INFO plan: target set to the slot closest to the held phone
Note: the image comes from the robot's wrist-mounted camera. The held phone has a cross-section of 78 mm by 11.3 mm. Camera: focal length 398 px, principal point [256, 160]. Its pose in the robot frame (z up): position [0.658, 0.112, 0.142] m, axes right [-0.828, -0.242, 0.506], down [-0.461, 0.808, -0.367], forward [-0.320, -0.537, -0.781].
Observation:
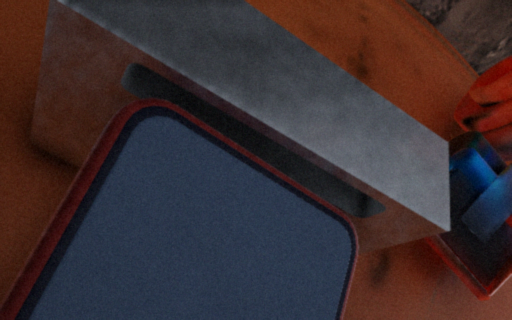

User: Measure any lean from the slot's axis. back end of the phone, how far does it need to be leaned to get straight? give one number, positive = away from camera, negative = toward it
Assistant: -9°
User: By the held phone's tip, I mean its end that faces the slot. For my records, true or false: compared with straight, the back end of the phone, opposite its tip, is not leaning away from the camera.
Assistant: False
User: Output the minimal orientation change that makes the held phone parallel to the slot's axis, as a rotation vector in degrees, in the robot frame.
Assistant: [10, 0, 1]
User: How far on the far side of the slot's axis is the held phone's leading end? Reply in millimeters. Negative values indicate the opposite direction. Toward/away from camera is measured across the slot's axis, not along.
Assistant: 5.3
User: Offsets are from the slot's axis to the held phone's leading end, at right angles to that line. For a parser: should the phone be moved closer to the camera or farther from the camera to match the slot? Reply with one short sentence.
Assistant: It should be moved closer to the camera.
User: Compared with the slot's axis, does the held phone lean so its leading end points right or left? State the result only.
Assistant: right
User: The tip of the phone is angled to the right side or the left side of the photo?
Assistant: It is angled to the right side.
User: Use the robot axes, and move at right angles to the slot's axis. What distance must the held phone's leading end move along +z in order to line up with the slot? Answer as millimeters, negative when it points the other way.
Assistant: 5.0
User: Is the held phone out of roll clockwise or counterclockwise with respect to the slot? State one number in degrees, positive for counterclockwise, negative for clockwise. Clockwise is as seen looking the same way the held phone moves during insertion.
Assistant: -7
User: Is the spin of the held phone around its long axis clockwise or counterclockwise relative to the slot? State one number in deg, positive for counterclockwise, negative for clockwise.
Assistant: -7
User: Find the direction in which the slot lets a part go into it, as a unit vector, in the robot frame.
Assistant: [0.00, -1.00, 0.00]
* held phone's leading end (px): [260, 165]
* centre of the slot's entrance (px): [265, 152]
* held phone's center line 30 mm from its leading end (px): [219, 271]
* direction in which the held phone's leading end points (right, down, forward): [0.33, -0.85, 0.40]
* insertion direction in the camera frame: [0.24, -0.81, 0.54]
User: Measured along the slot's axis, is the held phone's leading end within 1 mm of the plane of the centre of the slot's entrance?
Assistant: yes
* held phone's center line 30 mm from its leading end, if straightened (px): [229, 270]
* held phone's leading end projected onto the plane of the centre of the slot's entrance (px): [260, 162]
